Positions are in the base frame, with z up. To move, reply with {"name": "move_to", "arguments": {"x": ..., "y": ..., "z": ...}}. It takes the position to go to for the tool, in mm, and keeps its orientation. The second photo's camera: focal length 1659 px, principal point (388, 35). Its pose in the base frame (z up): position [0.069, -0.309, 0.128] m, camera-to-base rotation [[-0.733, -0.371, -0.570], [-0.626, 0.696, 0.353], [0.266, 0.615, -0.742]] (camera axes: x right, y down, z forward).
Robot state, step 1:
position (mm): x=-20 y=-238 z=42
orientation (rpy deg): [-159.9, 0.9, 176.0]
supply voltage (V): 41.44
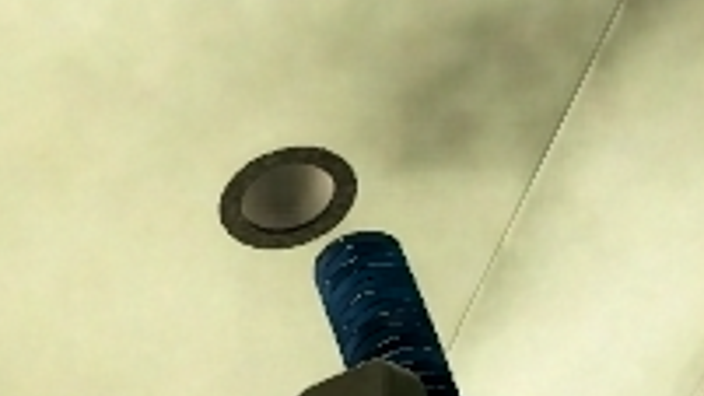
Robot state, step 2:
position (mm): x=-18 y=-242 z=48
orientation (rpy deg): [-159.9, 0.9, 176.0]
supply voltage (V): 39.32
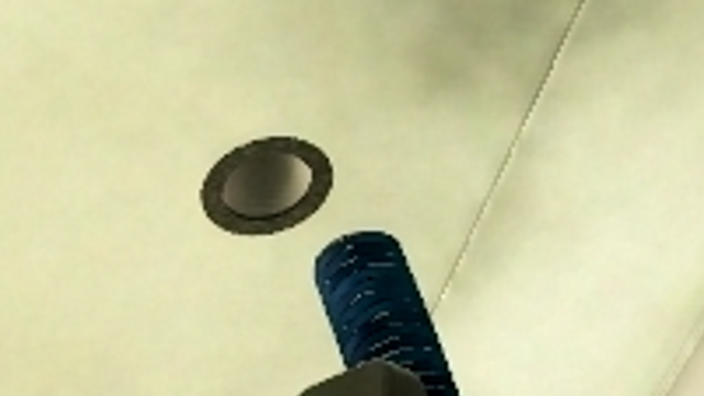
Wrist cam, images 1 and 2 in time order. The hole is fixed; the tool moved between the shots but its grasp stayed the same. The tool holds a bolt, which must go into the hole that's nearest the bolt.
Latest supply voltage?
39.32 V
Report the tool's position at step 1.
x=-20 y=-238 z=42
